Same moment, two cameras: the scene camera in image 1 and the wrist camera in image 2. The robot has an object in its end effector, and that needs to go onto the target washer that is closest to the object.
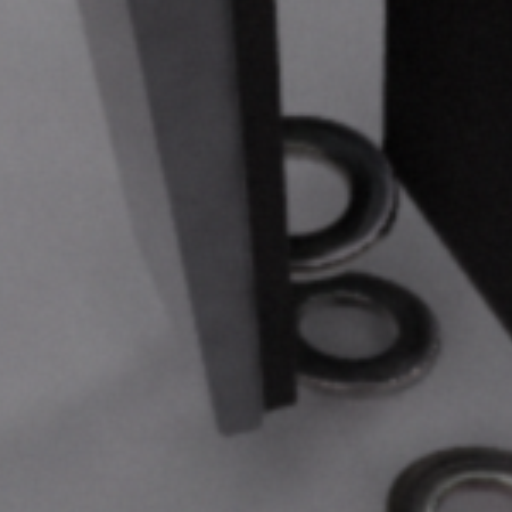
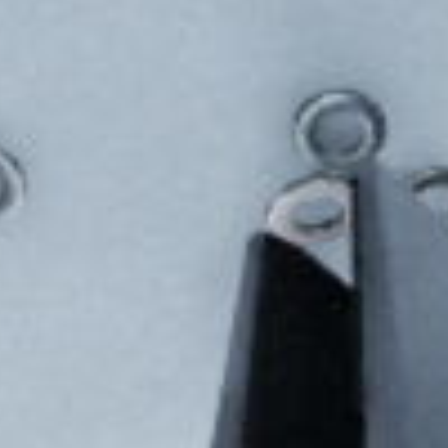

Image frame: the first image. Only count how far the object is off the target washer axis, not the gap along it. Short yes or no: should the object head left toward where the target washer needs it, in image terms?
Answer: No
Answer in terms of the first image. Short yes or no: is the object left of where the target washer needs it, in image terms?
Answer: Yes
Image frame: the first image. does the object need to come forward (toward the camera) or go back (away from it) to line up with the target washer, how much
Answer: back, 3 mm
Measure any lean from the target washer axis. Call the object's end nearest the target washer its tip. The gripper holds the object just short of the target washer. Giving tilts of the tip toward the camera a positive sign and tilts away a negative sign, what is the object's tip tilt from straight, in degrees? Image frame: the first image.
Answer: -18°
